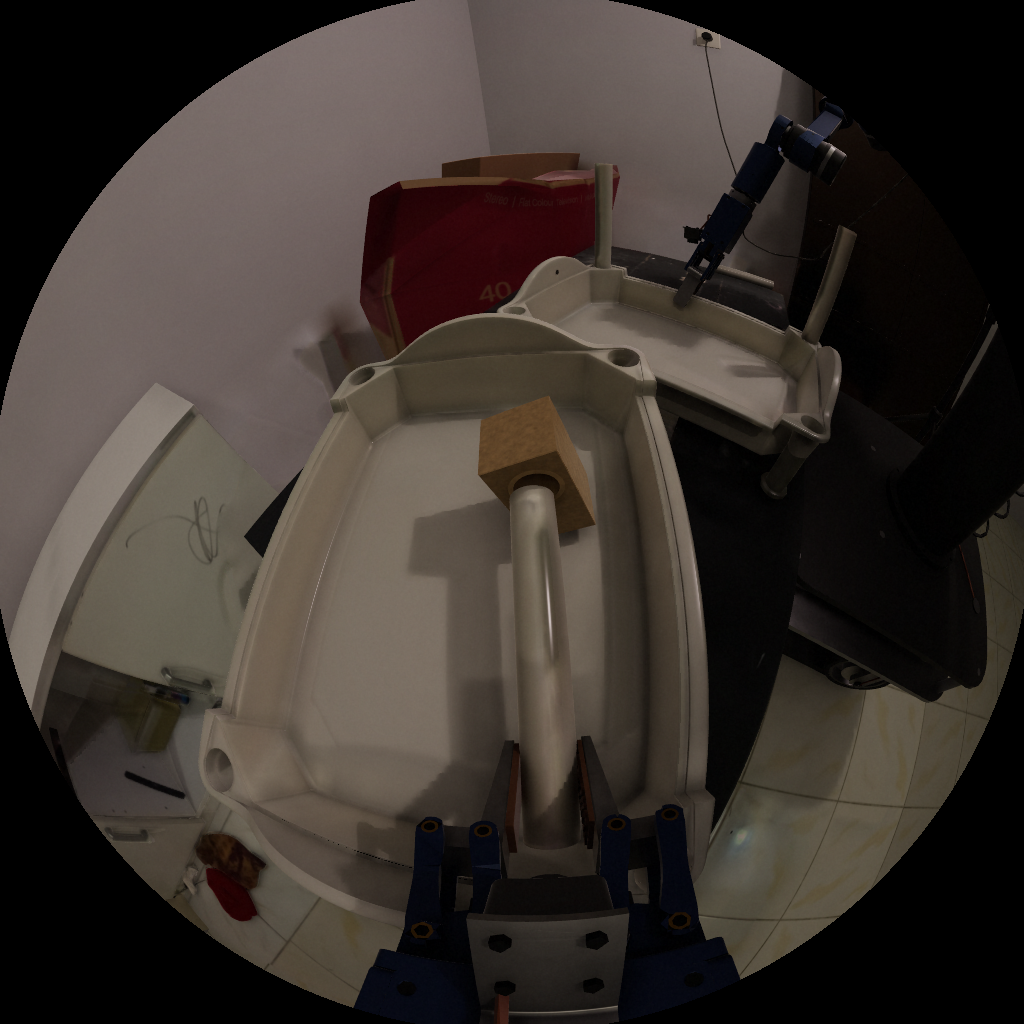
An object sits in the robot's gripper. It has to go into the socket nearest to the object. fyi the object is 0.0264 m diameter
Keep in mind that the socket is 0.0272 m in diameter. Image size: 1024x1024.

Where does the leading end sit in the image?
(531, 497)
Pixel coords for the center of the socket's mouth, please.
(536, 488)
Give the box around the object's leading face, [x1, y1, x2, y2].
[509, 484, 553, 509]
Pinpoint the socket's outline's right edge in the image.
(559, 486)
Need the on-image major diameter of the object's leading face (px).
44 px
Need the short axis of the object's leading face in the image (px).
25 px
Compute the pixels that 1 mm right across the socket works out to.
1.7
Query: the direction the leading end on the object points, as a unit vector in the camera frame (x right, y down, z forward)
[-0.04, -0.85, 0.53]
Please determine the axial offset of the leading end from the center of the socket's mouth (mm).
2.2 mm
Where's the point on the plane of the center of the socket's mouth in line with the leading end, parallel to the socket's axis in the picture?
(531, 494)
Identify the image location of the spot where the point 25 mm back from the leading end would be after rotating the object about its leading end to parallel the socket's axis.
(533, 534)
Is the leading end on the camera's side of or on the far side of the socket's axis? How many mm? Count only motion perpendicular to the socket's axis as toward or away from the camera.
Far side, 6.0 mm
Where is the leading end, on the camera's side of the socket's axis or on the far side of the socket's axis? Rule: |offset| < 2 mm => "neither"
Far side
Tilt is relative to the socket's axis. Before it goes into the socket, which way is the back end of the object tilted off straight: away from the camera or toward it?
The back end is tilted 2° away from the camera.
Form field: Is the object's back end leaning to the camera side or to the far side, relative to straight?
The back end leans 2° to the far side.
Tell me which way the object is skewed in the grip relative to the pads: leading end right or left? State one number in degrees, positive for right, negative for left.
0
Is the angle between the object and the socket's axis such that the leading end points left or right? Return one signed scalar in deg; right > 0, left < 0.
-1
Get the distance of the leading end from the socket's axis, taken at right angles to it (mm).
6.8 mm
